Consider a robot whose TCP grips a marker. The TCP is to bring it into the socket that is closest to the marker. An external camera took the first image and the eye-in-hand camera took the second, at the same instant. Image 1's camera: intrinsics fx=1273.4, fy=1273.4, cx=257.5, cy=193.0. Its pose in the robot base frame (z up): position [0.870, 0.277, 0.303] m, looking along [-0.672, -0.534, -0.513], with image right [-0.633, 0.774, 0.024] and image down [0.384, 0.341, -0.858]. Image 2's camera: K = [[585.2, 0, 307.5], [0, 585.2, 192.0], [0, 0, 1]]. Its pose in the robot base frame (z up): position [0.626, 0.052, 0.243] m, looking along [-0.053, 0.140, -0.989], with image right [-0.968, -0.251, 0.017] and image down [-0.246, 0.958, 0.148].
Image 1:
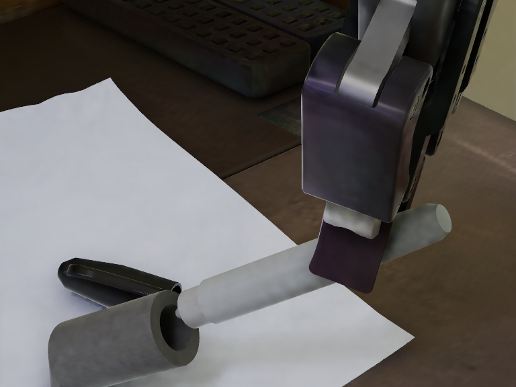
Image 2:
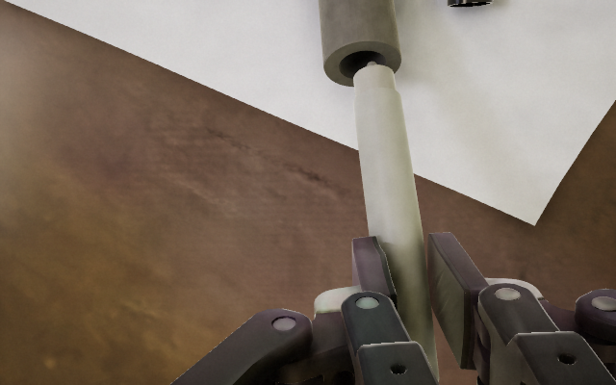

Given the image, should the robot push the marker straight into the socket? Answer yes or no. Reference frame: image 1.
No. Tilt the marker's rear end 2° toward the bottom of the picture, pivoting on its leading end. Shift the marker 4 mm toward the bottom of the picture and 1 mm nearer to the camera. Then guide it straight in.
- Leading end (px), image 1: (176, 314)
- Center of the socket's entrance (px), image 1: (175, 327)
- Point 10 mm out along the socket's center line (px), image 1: (197, 321)
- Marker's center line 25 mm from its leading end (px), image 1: (232, 294)
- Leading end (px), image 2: (371, 62)
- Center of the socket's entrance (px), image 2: (362, 65)
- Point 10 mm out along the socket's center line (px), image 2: (365, 89)
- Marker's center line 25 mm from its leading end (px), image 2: (380, 124)
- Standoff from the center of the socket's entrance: 2 mm
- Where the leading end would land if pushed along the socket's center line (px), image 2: (371, 58)
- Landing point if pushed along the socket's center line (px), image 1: (173, 315)
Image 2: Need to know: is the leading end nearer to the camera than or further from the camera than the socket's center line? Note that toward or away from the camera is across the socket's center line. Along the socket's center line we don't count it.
Nearer
